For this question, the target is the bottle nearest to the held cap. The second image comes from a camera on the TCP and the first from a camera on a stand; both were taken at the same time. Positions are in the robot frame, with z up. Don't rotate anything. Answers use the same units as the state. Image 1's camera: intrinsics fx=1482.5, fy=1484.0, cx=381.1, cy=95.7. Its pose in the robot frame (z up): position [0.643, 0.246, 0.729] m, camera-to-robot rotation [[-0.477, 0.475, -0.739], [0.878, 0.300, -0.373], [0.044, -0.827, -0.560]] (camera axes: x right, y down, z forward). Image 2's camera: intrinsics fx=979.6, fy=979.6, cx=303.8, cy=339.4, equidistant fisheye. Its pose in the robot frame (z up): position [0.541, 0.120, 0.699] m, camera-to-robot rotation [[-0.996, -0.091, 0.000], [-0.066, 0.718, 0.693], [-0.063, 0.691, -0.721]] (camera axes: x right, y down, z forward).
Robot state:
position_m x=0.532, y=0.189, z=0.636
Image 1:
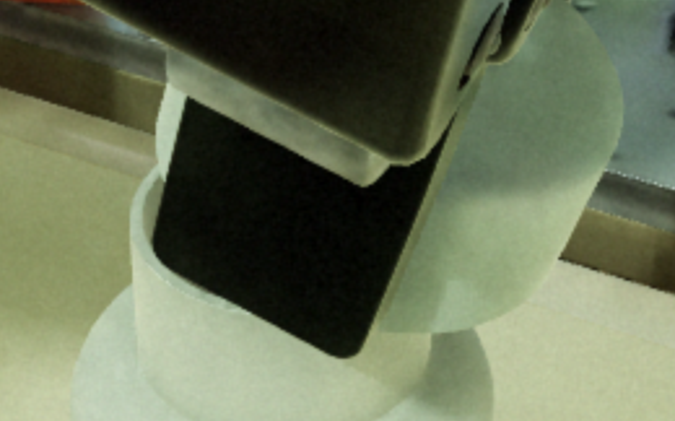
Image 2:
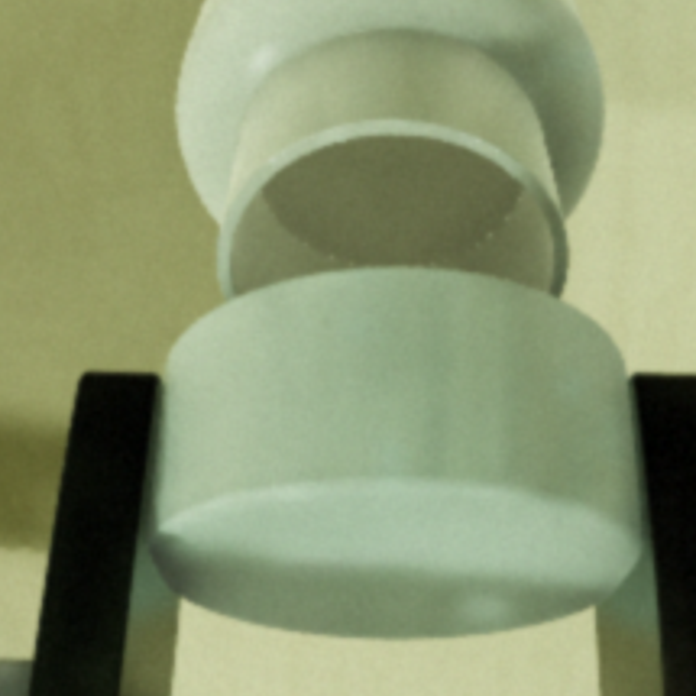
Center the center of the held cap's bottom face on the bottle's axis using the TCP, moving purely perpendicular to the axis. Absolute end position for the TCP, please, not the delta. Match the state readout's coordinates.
x=0.533, y=0.180, z=0.636
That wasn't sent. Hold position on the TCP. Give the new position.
x=0.532, y=0.189, z=0.636
